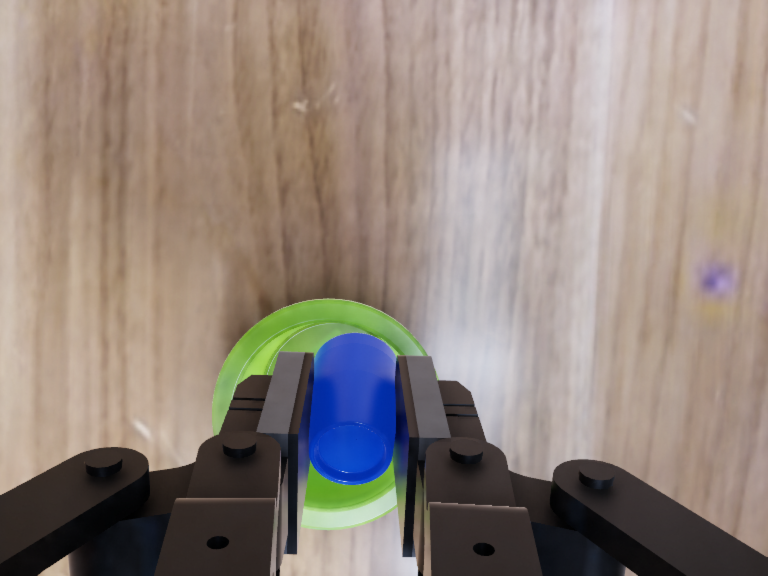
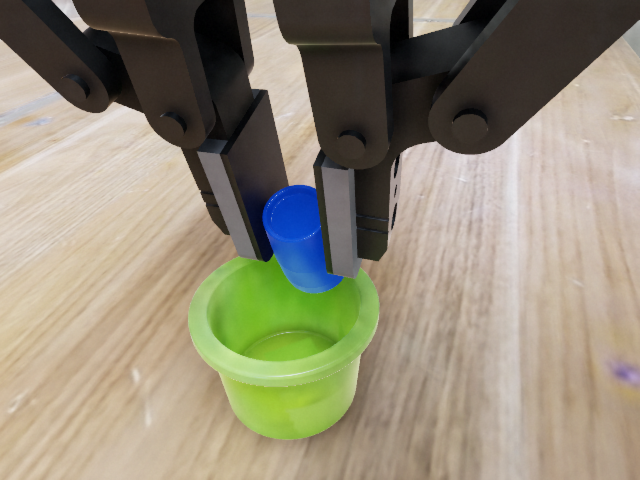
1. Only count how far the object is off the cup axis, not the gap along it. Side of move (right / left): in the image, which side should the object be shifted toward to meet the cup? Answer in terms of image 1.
Left
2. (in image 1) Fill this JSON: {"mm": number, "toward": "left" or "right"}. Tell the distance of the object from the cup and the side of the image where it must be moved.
{"mm": 6.2, "toward": "left"}
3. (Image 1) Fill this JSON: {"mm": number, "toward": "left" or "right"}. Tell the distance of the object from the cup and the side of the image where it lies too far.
{"mm": 6.2, "toward": "right"}
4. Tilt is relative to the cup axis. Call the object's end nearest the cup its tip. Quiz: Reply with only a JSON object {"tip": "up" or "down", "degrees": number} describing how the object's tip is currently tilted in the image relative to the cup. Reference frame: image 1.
{"tip": "up", "degrees": 27}
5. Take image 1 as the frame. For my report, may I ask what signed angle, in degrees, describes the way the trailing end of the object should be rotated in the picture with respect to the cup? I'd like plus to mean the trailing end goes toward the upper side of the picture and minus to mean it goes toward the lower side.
+27°
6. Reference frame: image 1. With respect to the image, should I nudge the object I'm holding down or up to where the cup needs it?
down
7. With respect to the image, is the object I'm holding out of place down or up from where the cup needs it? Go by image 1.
up
